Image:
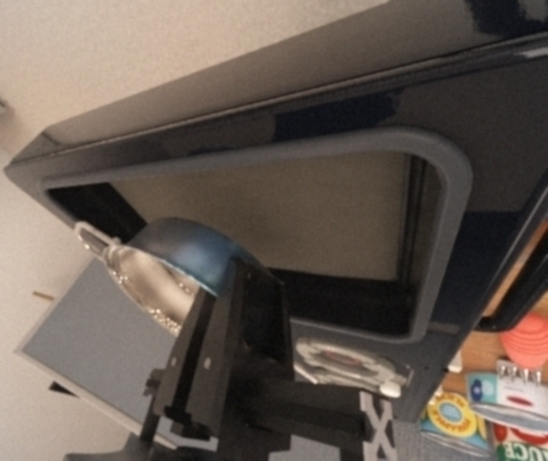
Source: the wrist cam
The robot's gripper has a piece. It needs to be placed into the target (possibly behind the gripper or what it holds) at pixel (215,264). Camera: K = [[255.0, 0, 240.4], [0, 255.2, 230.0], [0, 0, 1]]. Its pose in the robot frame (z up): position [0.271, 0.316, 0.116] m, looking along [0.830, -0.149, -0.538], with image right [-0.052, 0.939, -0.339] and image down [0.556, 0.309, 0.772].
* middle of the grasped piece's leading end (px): (214, 275)
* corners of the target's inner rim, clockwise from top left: (35, 189), (457, 141), (410, 344), (161, 291)
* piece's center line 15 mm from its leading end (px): (199, 296)
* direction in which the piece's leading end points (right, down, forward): [0.48, -0.66, 0.59]
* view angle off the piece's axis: 66°
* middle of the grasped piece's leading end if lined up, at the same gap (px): (208, 278)
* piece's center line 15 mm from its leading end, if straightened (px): (203, 299)
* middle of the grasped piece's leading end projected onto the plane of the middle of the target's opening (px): (220, 260)
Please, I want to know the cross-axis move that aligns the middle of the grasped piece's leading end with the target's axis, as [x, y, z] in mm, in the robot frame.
[7.5, -3.6, 0.0]
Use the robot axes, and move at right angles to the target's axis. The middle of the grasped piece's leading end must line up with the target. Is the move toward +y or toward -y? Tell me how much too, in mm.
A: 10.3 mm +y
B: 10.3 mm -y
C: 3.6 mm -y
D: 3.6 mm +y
C
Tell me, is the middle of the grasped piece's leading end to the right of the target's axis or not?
yes
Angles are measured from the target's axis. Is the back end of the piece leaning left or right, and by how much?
Left, 10°
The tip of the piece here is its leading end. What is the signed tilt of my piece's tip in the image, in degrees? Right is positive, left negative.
10°
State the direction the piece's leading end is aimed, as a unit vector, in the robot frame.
[0.10, 0.16, -0.98]
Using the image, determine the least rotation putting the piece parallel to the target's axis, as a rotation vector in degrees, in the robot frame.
[-9, 6, 0]
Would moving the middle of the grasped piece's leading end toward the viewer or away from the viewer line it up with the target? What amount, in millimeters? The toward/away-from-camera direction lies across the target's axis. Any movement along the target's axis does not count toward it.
8.1 mm away
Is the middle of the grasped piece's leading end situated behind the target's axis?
no
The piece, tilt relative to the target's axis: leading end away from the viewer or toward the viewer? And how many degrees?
4° away
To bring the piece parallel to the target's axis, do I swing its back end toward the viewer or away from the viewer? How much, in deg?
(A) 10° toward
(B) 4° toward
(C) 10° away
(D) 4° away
D
